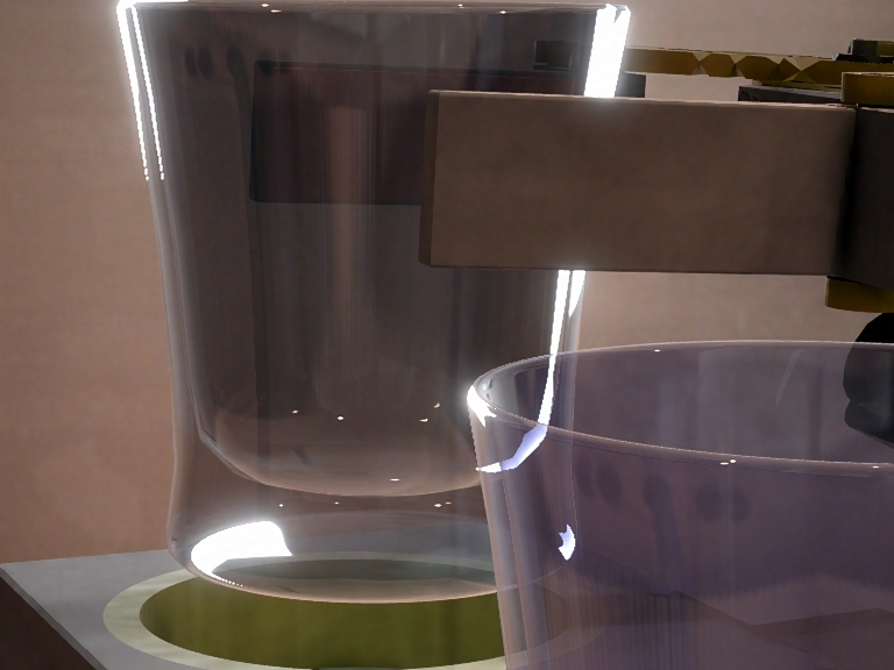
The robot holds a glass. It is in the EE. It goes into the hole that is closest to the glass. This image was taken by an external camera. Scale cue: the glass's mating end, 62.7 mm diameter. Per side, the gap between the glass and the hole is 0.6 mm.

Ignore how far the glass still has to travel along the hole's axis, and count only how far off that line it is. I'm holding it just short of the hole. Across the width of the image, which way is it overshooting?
To the right.

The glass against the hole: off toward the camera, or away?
away

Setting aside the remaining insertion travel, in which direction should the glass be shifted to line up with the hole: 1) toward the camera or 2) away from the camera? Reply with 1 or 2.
1
